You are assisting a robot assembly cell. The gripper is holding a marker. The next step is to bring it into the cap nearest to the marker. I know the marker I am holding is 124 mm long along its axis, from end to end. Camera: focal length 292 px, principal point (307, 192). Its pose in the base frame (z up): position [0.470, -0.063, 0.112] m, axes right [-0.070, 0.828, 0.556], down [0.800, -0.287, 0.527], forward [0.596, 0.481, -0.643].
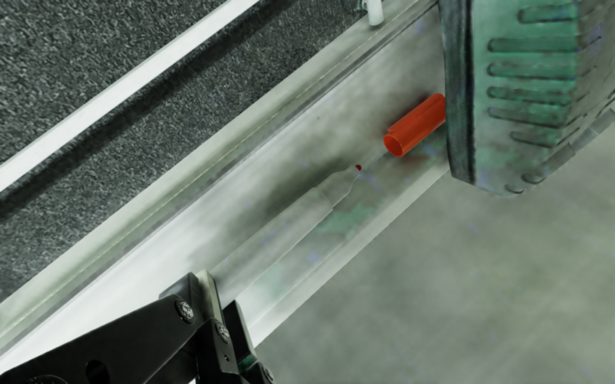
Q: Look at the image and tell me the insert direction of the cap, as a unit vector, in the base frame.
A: [-0.41, 0.91, -0.01]
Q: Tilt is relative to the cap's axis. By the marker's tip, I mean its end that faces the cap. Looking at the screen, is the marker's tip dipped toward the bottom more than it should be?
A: No
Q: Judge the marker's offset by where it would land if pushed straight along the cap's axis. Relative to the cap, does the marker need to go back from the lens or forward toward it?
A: Back from the lens, 2.1 mm.
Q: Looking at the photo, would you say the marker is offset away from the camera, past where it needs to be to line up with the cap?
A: No
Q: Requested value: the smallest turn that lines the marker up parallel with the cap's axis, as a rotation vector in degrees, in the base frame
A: [5, 2, 3]
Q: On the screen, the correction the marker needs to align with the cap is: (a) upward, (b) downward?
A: (b) downward
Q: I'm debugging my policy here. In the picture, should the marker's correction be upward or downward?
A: Downward
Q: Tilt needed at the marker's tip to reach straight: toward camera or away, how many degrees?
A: Toward, 6°
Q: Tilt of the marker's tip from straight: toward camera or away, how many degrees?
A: Away, 6°
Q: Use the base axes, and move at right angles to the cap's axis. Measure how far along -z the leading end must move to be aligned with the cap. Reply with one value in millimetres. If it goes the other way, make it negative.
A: -0.7
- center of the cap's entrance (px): (393, 146)
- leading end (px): (360, 166)
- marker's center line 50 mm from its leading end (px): (294, 223)
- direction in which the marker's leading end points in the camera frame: [0.73, -0.61, 0.31]
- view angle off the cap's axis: 60°
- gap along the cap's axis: 25.0 mm
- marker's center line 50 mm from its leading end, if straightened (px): (290, 220)
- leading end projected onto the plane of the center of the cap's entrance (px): (392, 141)
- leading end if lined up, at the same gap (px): (361, 170)
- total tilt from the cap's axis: 7°
